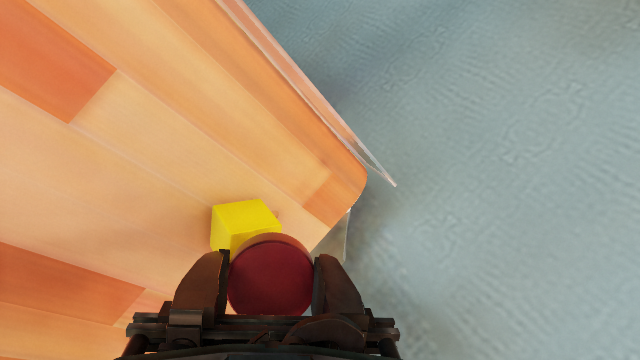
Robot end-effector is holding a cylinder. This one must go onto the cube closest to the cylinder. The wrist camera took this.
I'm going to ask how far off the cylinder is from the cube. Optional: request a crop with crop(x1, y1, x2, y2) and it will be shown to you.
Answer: crop(220, 180, 360, 320)
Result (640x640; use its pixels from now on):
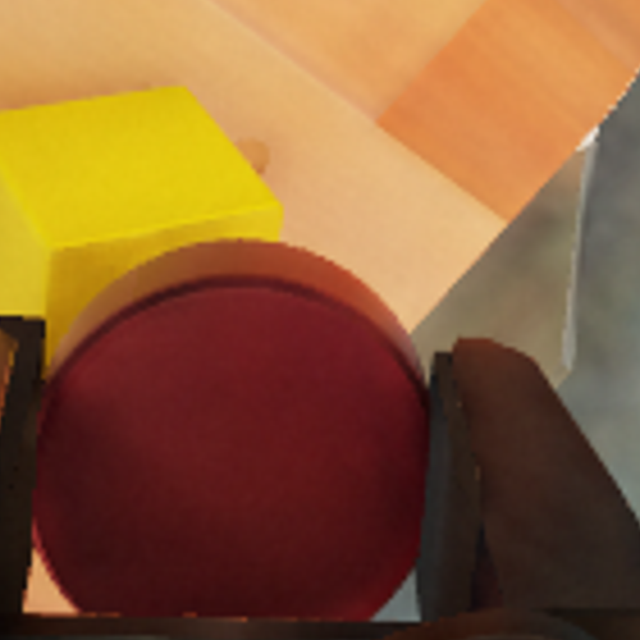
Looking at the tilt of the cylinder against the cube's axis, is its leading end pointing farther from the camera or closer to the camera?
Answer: farther
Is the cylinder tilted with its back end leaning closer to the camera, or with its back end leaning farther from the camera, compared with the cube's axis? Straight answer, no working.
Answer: closer
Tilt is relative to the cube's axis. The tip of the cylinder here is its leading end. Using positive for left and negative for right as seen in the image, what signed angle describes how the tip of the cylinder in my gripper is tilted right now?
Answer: -12°
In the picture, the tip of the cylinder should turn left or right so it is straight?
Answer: left
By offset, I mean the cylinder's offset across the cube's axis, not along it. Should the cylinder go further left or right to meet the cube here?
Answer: left
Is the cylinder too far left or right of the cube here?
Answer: right
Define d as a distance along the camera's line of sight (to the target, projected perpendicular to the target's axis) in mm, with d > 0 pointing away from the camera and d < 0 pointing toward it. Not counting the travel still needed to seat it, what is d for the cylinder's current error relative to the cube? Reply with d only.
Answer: -2.3
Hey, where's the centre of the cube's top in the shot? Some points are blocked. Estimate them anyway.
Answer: (160, 327)
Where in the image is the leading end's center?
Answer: (236, 421)
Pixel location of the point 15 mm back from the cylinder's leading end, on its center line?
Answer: (235, 476)
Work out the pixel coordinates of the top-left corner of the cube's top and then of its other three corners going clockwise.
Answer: (50, 252), (288, 206), (256, 393), (31, 451)
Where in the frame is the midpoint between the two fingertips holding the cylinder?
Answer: (236, 426)
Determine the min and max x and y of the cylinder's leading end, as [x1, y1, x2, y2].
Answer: [40, 235, 426, 602]
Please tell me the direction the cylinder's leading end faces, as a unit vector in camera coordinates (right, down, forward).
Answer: [-0.12, -0.13, 0.98]
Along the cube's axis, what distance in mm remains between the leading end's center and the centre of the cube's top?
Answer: 20.0 mm
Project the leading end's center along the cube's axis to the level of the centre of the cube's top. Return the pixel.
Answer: (162, 310)
